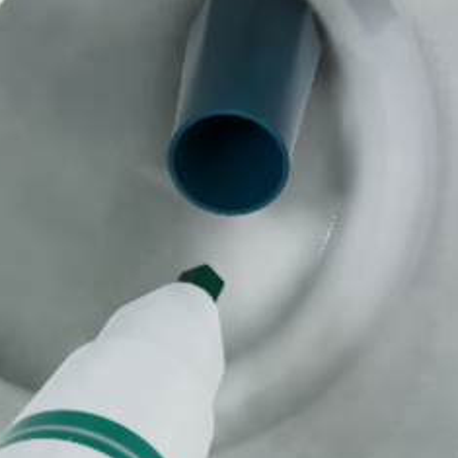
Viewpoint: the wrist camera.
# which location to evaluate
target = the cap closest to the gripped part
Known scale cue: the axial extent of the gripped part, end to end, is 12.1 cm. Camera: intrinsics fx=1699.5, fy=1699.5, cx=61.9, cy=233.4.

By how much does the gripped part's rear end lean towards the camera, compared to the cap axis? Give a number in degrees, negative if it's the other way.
0
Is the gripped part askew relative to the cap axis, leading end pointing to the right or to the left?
right
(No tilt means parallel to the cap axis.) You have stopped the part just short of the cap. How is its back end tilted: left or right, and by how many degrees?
Left, 9°
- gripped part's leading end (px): [200, 275]
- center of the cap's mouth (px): [228, 163]
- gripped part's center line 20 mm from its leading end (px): [142, 384]
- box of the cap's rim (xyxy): [173, 114, 283, 210]
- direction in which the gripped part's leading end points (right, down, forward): [0.34, -0.48, 0.81]
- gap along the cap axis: 29.0 mm
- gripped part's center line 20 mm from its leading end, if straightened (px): [174, 393]
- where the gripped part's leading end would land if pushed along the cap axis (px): [230, 140]
